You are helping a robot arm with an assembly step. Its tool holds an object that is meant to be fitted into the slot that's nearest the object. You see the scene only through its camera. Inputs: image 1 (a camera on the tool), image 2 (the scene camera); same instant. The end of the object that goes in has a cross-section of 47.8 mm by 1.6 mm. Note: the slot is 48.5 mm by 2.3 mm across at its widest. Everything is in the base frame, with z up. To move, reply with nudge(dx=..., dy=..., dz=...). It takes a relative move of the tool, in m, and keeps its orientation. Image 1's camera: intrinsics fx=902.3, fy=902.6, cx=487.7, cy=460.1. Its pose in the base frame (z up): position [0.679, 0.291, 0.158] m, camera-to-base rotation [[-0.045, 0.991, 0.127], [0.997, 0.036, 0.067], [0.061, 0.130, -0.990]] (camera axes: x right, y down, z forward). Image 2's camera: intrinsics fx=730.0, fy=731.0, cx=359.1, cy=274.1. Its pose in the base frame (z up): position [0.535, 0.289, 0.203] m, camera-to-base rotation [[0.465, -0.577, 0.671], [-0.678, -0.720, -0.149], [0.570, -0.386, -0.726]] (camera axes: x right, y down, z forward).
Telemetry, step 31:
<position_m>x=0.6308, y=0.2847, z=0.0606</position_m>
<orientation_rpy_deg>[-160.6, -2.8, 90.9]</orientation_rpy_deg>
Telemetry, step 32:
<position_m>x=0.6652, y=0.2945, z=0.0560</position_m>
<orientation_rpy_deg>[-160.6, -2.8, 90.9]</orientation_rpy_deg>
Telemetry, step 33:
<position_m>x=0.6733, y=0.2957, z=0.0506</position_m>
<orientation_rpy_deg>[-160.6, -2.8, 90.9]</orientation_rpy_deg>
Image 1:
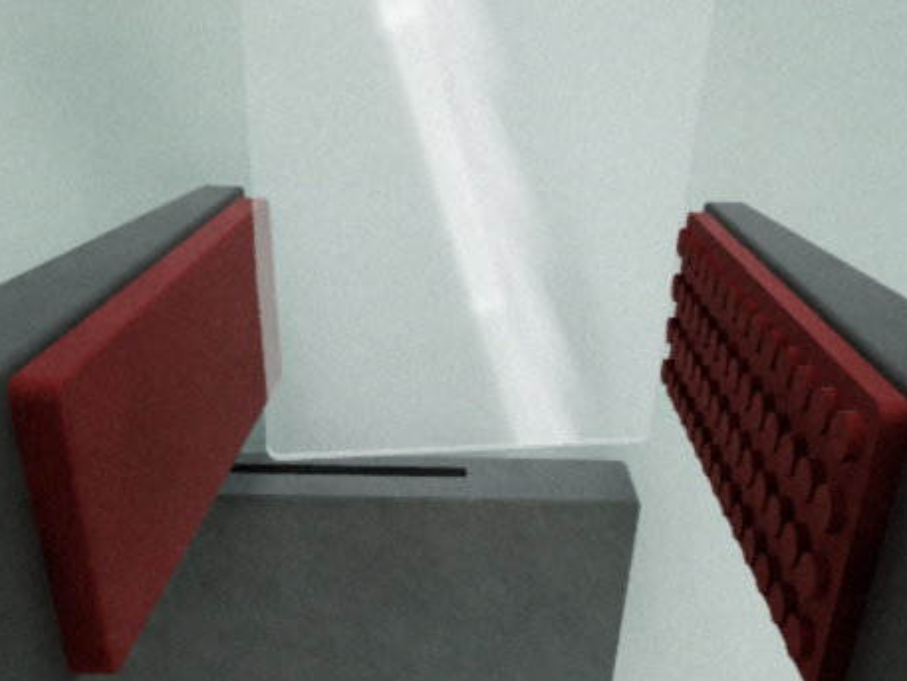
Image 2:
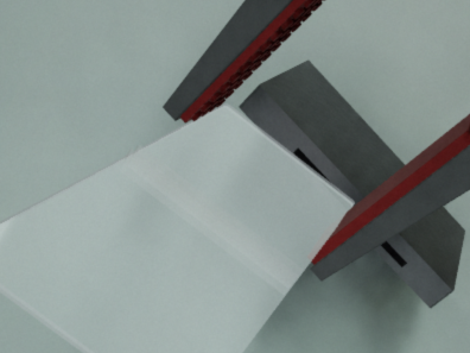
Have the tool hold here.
nudge(dx=0.0000, dy=0.0000, dz=0.0000)
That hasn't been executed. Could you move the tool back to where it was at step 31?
nudge(dx=-0.0425, dy=-0.0110, dz=0.0100)
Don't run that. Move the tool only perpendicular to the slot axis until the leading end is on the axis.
nudge(dx=0.0008, dy=-0.0243, dz=0.0009)
